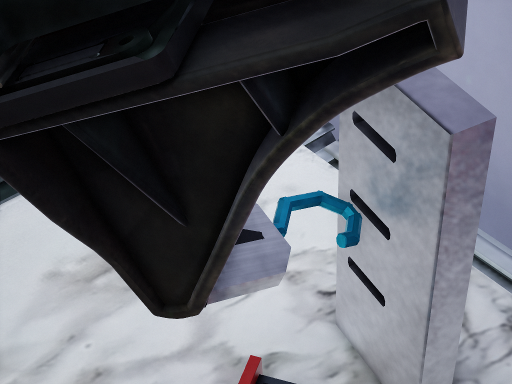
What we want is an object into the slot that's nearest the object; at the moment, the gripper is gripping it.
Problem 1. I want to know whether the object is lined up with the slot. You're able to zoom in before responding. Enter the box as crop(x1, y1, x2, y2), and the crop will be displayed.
crop(190, 124, 450, 384)
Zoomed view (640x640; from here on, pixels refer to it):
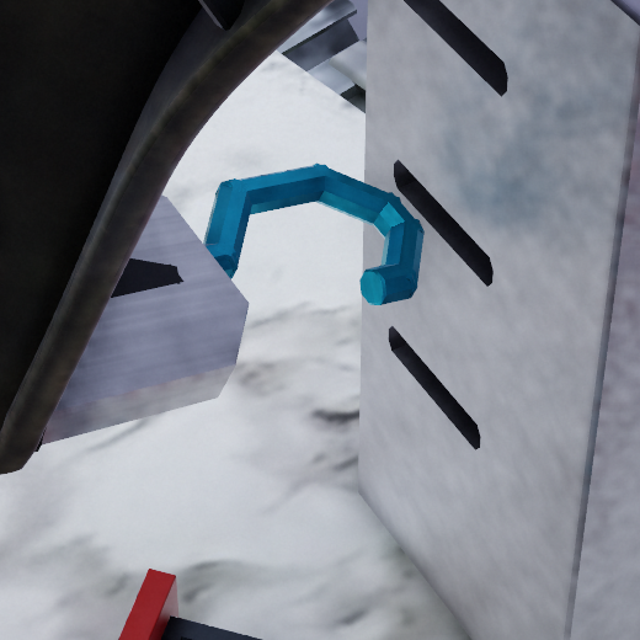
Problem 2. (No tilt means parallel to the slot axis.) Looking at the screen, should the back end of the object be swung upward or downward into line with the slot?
downward
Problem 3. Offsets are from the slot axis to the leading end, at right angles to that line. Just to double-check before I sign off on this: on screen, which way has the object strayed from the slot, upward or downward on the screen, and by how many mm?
Upward, 1.9 mm
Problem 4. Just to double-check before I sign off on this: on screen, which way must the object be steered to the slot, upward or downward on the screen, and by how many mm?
Downward, 1.9 mm
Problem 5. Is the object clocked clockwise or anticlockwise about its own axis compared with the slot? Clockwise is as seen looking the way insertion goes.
clockwise
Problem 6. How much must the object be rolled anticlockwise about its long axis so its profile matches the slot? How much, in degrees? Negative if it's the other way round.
10
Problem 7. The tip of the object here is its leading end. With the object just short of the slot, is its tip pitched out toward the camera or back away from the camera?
Back away from the camera
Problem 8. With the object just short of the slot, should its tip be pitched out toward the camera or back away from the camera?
Out toward the camera
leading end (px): [407, 220]
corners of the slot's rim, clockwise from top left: [394, 154], [493, 262], [491, 291], [393, 184]
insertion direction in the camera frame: [0.88, -0.34, 0.32]
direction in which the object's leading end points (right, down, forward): [0.77, -0.14, 0.62]
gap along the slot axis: 4.5 mm
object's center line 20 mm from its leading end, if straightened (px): [273, 275]
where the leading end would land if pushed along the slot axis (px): [436, 207]
